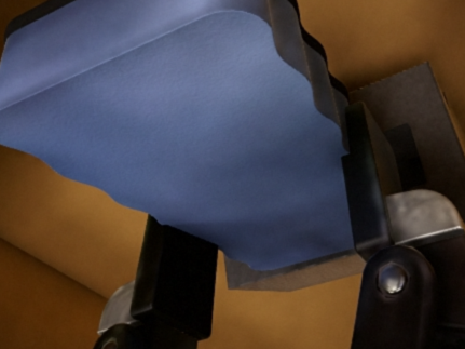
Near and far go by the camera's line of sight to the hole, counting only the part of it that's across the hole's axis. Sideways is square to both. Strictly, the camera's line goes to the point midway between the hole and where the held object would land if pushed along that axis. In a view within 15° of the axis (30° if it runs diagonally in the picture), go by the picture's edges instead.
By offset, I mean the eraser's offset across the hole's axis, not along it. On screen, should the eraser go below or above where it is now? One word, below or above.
above

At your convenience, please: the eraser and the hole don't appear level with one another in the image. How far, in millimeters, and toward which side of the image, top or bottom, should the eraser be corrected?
Toward the top, 17.4 mm

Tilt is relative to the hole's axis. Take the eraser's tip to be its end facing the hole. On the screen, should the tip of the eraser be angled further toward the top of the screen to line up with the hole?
Yes
